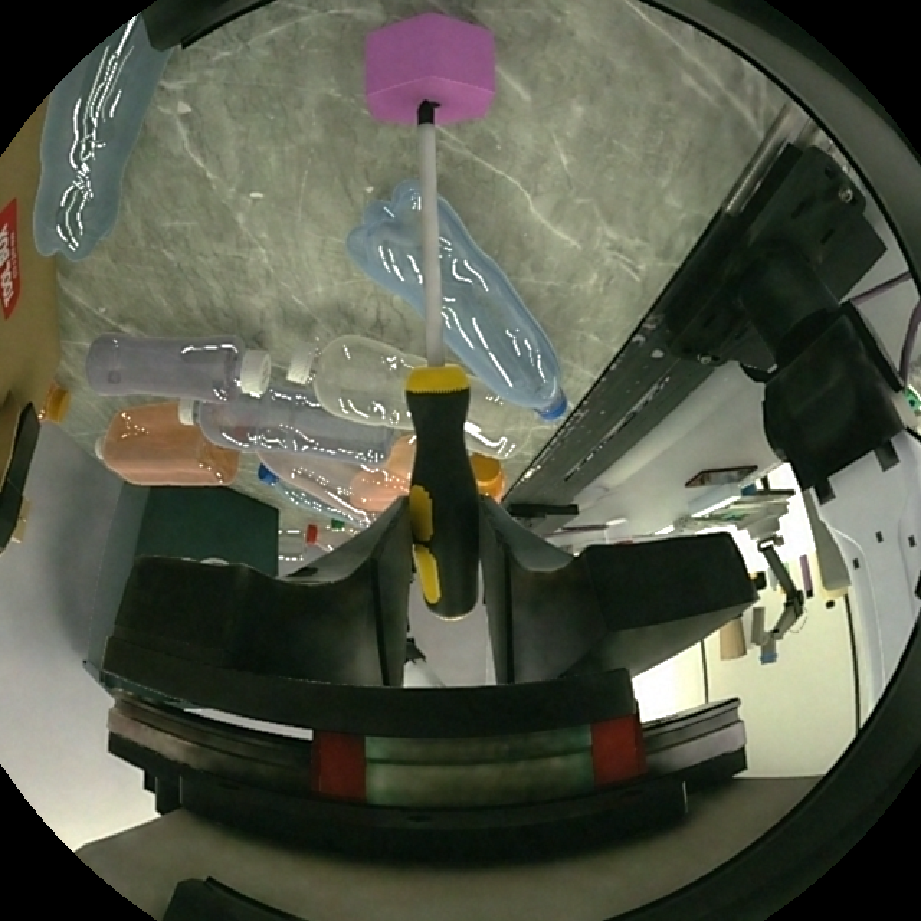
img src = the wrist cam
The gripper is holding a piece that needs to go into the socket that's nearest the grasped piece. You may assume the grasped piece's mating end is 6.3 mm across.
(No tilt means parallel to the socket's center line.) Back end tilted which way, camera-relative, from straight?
Toward the camera.

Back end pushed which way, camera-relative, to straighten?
Away from the camera.

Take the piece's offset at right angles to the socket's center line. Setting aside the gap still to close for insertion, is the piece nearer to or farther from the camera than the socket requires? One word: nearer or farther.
nearer

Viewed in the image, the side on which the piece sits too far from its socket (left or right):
Left
